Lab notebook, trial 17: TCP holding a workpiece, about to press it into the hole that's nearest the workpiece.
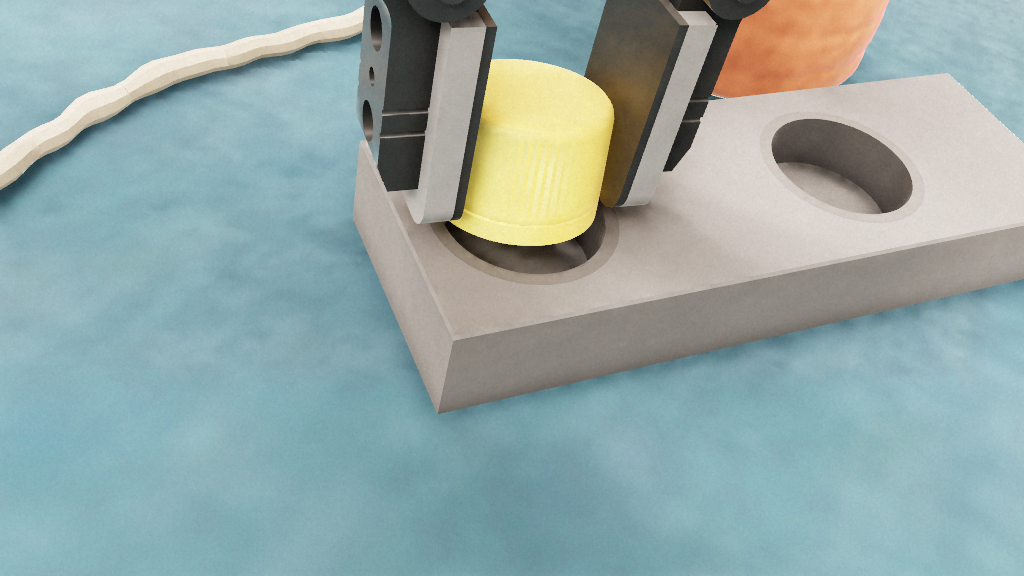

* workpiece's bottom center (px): (513, 198)
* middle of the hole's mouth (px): (523, 213)
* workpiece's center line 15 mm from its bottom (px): (526, 122)
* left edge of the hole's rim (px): (441, 192)
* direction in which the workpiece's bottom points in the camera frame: [-0.14, 0.80, 0.59]
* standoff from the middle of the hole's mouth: 3.5 mm
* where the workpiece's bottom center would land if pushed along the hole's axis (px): (510, 213)

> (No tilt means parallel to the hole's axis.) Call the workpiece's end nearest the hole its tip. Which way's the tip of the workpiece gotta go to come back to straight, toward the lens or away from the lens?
Away

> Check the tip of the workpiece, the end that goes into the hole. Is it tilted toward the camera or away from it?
Toward the camera

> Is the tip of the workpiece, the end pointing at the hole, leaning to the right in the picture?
Yes

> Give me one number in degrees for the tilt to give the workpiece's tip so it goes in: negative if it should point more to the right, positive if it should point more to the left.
+4°

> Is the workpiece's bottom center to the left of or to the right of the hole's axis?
left

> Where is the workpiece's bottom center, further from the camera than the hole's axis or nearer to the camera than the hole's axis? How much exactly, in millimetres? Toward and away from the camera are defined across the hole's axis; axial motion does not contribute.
0.8 mm nearer

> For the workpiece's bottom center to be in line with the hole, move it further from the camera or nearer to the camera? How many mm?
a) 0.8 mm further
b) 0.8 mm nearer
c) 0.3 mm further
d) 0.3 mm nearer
a
